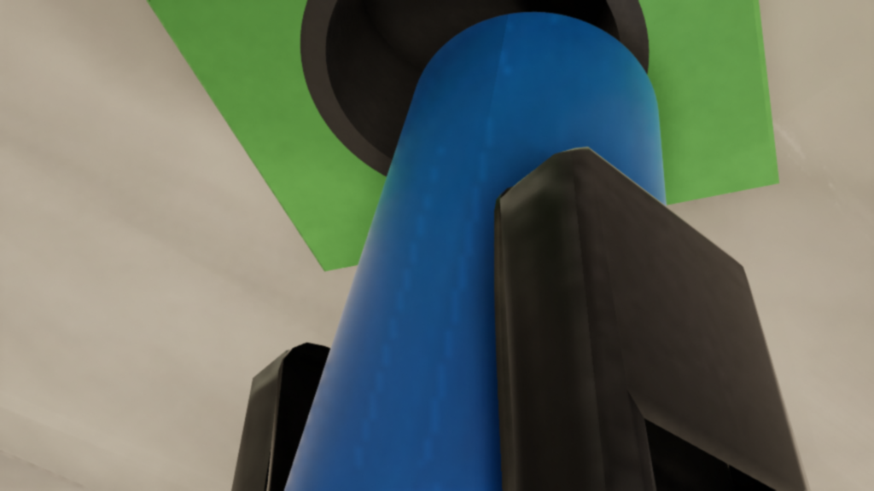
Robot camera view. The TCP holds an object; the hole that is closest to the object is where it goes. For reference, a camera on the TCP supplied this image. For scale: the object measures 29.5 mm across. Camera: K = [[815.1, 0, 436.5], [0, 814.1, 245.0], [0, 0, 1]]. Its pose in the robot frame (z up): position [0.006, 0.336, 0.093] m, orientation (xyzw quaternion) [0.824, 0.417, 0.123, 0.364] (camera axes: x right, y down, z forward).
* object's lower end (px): [532, 121]
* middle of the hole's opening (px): [471, 70]
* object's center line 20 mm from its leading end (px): [520, 228]
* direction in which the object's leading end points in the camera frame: [0.15, -0.67, 0.73]
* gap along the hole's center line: 1.7 mm
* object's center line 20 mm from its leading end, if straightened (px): [529, 235]
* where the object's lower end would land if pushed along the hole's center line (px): [533, 113]

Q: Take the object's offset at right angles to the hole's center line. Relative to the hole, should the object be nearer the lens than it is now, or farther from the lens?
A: Nearer

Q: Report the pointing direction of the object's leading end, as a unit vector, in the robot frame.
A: [0.07, 0.01, -1.00]

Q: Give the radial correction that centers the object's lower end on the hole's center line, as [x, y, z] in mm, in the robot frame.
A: [-9.3, -2.6, 0.0]

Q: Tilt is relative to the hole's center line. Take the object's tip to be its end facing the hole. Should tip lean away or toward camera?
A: toward

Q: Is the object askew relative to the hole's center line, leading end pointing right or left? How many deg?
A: 3 degrees right

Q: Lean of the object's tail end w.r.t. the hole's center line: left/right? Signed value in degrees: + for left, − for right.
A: 3
